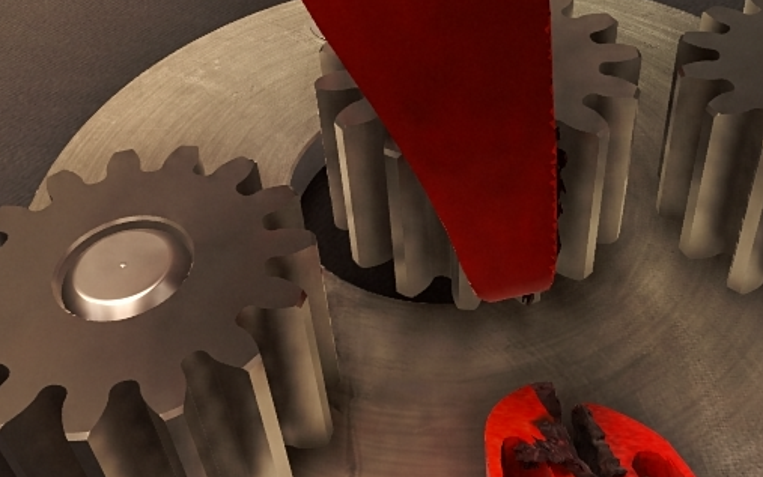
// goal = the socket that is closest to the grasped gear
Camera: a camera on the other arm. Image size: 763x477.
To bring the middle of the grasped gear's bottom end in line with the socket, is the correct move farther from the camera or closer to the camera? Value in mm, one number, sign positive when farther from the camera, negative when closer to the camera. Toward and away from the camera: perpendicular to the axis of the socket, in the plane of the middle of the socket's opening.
9.2
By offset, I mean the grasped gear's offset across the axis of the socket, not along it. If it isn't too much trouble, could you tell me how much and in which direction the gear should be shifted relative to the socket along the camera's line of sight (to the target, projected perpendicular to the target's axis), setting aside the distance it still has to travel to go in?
9.2 mm away from the camera
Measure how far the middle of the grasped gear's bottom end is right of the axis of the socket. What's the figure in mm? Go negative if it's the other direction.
4.9
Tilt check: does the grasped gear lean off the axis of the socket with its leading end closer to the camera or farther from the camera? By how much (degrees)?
1° farther
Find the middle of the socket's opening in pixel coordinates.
[443, 180]
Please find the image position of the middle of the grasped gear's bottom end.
[475, 199]
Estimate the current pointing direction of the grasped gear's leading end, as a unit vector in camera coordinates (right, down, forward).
[0.08, 0.76, 0.64]
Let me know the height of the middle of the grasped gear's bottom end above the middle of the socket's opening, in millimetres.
4.3
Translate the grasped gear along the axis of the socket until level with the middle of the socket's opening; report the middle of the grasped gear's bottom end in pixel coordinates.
[475, 219]
